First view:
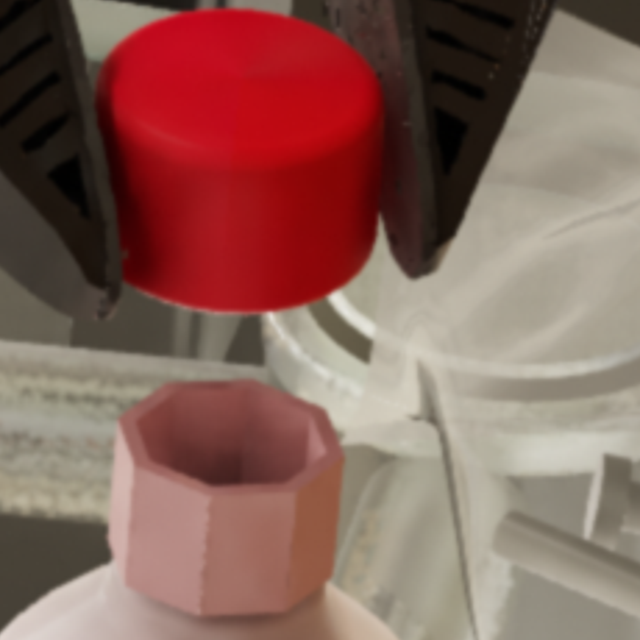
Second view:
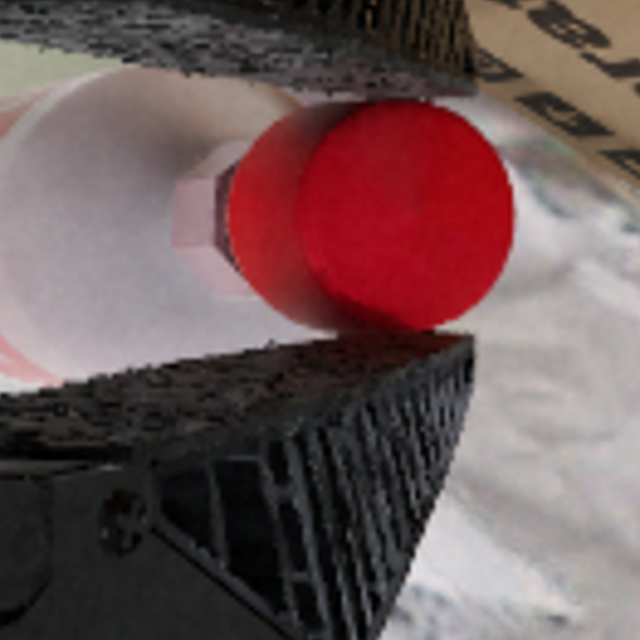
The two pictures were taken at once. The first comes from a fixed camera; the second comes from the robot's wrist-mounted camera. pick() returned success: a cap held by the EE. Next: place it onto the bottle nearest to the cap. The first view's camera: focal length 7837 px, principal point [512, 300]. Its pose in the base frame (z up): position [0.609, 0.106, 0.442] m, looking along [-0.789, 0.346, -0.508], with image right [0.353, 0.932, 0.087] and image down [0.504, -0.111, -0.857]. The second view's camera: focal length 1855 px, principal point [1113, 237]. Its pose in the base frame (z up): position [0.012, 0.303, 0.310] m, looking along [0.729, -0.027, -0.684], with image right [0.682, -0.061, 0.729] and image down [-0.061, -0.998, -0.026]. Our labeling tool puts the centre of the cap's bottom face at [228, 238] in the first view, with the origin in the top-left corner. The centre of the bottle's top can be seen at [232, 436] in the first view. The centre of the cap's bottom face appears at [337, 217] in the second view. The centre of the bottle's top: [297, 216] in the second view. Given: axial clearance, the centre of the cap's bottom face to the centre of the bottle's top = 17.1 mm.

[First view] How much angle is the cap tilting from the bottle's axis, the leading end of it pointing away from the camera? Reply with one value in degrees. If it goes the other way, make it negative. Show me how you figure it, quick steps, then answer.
Leading end at [228, 238]
10 mm back along its center line: [236, 135]
If it were straight, that would be at [236, 131]
The difference has a component of 4.2 px closer to the camera
At about 6.12 px/mm, that's 4.2 / 6.12 = 0.7 mm
Its tail end leans asin(0.7 / 10) = 4° that way, so its leading end points farther from the camera
Final answer: 4
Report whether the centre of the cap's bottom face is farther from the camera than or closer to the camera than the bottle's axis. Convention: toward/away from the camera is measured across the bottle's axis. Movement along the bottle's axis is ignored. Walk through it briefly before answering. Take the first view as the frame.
The first view: leading end at [228, 238], bottle at [232, 436]
The second view: leading end at [337, 217], bottle at [297, 216]
Let g be the gap along the axis, d the offset away from the first view's camera, and s the offset to the right in the first view
s ≈ -1.7 mm
In the first view it looks 16.0 mm out along the axis: 0.85 g + 0.53 d = 16.0
In the second view it looks 3.7 mm out along the axis: 0.39 g - 0.85 d + 0.36 s = 3.7
Solving: g = 17.1 mm, d = 2.8 mm
Final answer: Farther
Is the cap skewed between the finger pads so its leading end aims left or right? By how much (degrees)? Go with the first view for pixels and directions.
Left, 2°
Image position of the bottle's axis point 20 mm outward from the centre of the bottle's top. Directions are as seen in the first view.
[249, 226]
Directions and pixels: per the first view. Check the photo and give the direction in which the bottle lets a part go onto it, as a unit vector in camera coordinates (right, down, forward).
[-0.09, 0.86, 0.51]
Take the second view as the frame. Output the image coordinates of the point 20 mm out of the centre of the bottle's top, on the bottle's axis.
[380, 209]
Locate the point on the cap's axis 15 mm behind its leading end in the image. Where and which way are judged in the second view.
[415, 215]
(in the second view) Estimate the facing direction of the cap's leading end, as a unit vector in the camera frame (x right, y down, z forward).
[-0.77, 0.01, 0.63]
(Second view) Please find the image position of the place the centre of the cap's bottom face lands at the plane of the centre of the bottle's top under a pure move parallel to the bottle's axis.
[268, 222]
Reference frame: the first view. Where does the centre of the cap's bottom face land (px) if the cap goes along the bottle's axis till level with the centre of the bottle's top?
[214, 417]
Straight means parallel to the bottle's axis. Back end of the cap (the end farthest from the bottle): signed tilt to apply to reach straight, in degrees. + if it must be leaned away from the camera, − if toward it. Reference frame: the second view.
-4°
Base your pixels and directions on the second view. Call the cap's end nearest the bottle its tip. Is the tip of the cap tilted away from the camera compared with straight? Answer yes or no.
no
